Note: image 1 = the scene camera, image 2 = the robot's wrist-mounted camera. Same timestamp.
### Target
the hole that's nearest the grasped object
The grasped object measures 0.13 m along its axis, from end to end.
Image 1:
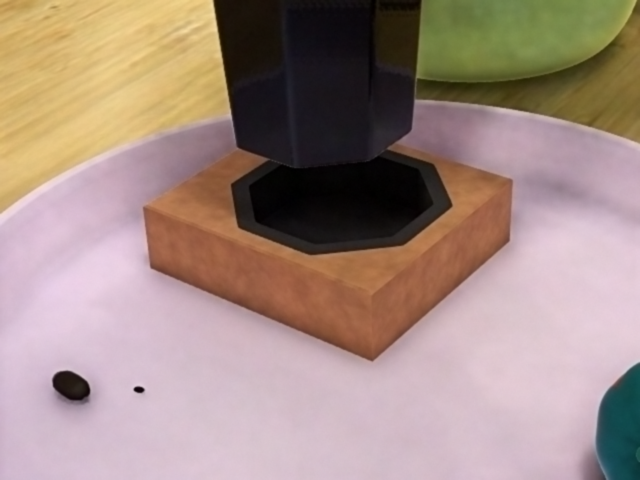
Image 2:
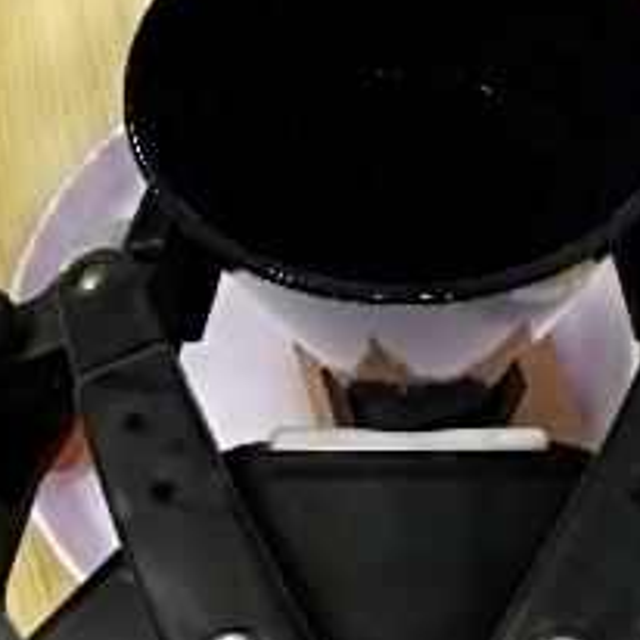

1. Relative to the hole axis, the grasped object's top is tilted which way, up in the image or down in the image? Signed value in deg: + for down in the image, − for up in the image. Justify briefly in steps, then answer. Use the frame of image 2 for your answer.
Leading end at (420, 336)
50 mm back along its center line: (417, 270)
If it were straight, that would be at (418, 271)
The difference has a component of 1.7 px up in the image
At about 3.96 px/mm, that's 1.7 / 3.96 = 0.4 mm
Its top leans asin(0.4 / 50) = 0° that way
Answer: 0

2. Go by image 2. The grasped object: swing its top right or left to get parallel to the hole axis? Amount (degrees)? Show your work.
Leading end at (420, 336)
50 mm back along its center line: (417, 270)
If it were straight, that would be at (418, 271)
The difference has a component of 0.7 px left
At about 4.3 px/mm, that's 0.7 / 4.3 = 0.2 mm
Its top leans asin(0.2 / 50) = 0° that way
Answer: 0 degrees

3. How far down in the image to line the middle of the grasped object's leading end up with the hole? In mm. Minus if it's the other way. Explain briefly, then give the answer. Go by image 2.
Leading end at (420, 336), hole at (423, 379)
Gap along the axis ≈ 26.4 mm
Pushed straight in, it lands at (421, 360)
Its miss has a component of 19.4 px up in the image
Scale that way ≈ 2.88 px/mm
Offset = 19.4 / 2.88 = 6.7 mm
Answer: 6.7

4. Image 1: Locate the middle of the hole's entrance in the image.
(339, 194)

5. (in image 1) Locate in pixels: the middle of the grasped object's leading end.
(320, 124)

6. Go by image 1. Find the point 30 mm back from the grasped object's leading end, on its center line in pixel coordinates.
(316, 28)

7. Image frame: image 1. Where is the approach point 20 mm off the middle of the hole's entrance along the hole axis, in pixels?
(338, 136)

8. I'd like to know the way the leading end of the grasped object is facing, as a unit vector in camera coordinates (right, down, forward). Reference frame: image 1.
[0.04, 0.84, 0.54]

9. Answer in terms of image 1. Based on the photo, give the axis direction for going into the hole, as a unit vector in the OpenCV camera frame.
[0.03, 0.85, 0.53]

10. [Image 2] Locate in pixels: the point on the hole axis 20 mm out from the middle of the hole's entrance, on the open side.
(423, 363)

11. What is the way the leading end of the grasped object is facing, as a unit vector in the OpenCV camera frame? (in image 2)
[0.10, 0.27, 0.96]

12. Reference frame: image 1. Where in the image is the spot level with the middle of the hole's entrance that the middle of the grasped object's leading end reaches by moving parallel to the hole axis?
(323, 202)
